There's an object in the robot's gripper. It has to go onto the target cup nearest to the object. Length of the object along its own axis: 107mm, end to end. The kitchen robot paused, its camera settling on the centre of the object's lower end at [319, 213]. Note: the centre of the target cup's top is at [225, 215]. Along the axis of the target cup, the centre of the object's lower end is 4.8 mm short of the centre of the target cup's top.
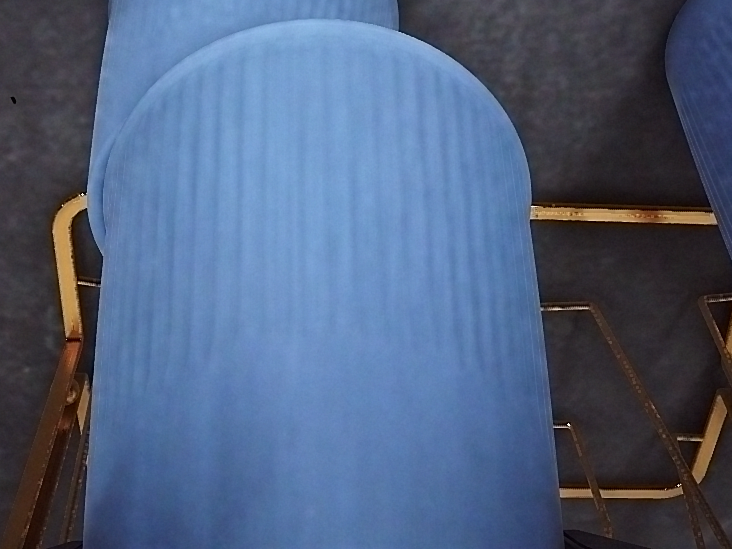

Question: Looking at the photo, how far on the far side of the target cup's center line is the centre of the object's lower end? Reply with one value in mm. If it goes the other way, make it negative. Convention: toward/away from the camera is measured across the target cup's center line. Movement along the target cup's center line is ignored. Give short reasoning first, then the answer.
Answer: Leading end at [319, 213], target cup at [225, 215]
Gap along the axis ≈ 4.8 mm
Pushed straight on, it lands at [319, 201]
Its miss has a component of 21.0 px nearer to the camera
Scale that way ≈ 4.19 px/mm
Offset = 21.0 / 4.19 = 5.0 mm
Answer: -5.0
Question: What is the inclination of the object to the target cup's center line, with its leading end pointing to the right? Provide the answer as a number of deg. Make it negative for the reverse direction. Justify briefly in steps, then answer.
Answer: Leading end at [319, 213]
50 mm back along its center line: [322, 385]
If it were straight, that would be at [318, 379]
The difference has a component of 4.7 px to the right
At about 6.31 px/mm, that's 4.7 / 6.31 = 0.7 mm
Its back end leans asin(0.7 / 50) = 1° that way, so its leading end points to the left
Answer: -1
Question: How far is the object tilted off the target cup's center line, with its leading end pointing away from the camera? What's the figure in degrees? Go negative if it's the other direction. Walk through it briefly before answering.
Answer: Leading end at [319, 213]
50 mm back along its center line: [322, 385]
If it were straight, that would be at [318, 379]
The difference has a component of 5.5 px further from the camera
At about 4.92 px/mm, that's 5.5 / 4.92 = 1.1 mm
Its back end leans asin(1.1 / 50) = 1° that way, so its leading end points nearer to the camera
Answer: -1
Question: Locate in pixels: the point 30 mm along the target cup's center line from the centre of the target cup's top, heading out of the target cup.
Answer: [212, 303]
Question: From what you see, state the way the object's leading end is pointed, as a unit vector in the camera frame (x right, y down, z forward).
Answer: [-0.04, -0.50, 0.86]
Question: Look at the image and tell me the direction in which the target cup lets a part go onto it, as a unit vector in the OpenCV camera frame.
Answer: [-0.03, -0.48, 0.87]
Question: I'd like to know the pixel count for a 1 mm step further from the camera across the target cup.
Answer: 4.2
